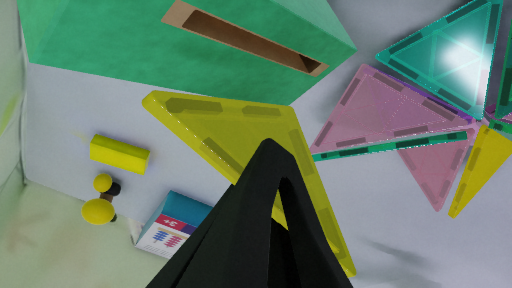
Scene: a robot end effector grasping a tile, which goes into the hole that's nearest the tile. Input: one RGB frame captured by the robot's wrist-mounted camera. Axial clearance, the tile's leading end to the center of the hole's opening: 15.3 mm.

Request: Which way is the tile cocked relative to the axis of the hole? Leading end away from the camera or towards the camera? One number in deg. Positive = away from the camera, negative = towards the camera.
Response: -7
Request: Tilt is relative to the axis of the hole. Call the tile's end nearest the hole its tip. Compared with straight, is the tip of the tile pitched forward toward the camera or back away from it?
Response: The tip is pitched forward toward the camera.
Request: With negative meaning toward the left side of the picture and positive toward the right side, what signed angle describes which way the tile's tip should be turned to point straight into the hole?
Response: -5°
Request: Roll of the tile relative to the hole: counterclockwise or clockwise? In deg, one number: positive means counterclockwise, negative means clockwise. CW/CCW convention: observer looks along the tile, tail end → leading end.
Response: 0
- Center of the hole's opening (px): (265, 48)
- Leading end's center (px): (232, 102)
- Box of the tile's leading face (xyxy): [140, 88, 292, 111]
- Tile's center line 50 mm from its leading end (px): (281, 243)
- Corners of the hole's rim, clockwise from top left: (195, 9), (321, 63), (309, 73), (180, 26)
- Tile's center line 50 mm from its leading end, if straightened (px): (293, 239)
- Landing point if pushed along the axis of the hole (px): (217, 68)
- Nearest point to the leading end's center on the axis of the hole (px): (282, 82)
